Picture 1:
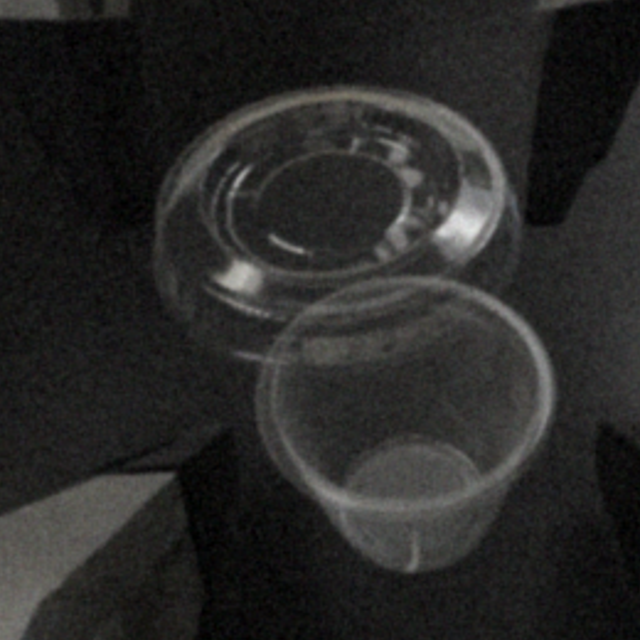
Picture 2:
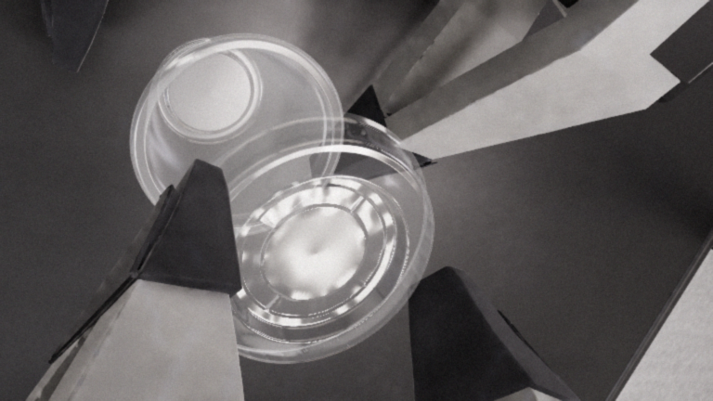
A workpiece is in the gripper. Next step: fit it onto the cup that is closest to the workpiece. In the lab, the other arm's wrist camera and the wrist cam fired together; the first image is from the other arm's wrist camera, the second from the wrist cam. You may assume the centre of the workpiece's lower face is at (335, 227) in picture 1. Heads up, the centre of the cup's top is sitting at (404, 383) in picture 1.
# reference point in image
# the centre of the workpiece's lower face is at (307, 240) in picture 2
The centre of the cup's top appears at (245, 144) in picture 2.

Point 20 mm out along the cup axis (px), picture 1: (397, 289)
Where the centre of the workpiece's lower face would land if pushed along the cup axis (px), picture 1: (353, 358)
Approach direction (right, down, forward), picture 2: [-0.39, -0.44, 0.81]
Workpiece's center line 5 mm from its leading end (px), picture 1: (332, 198)
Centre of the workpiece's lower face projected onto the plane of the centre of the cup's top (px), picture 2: (265, 177)

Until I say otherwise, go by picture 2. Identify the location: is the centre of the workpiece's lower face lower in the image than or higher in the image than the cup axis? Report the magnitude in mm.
8.2 mm lower
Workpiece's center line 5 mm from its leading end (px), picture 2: (316, 254)
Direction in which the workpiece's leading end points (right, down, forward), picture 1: [0.00, 0.65, 0.76]
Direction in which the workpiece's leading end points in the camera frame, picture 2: [-0.38, -0.44, 0.81]
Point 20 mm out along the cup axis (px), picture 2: (273, 186)

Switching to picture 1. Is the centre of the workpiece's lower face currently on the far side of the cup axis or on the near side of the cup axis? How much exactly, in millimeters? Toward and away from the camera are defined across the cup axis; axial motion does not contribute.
5.6 mm to the far side

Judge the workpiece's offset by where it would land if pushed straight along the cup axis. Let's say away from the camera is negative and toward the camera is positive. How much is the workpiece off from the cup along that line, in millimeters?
-5.6 mm

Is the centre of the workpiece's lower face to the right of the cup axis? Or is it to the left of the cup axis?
Left

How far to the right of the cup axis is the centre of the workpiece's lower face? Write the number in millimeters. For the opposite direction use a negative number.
-7.0
